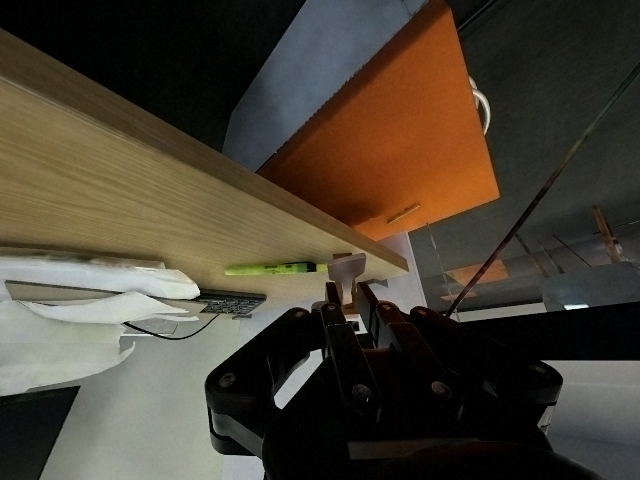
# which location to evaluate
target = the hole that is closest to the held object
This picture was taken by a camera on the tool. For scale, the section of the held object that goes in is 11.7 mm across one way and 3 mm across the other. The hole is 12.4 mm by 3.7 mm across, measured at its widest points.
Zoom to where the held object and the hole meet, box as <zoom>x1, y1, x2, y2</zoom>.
<zoom>310, 270, 410, 370</zoom>
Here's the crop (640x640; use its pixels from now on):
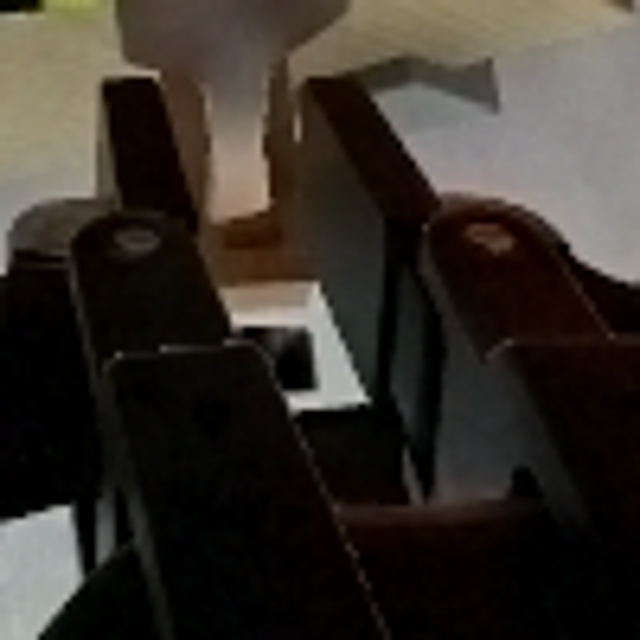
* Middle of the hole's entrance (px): (250, 238)
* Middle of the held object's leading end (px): (238, 208)
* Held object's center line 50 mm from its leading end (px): (236, 155)
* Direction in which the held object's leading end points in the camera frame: [0.12, 0.43, 0.89]
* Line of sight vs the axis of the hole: 9 degrees
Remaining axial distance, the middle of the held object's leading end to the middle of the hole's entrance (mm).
Can't tell exactly from nearly end-on: about 2 to 30 mm. A side view would help.
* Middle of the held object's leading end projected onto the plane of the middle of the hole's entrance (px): (238, 216)
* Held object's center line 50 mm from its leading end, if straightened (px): (233, 147)
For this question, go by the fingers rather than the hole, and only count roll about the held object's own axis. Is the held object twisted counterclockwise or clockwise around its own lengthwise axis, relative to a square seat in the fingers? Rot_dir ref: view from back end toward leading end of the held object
Counterclockwise
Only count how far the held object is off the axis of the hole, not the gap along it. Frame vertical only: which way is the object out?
Toward the top
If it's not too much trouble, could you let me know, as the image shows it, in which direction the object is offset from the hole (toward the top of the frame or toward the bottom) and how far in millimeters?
Toward the top of the frame, 4 mm
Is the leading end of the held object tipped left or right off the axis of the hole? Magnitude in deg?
0 degrees
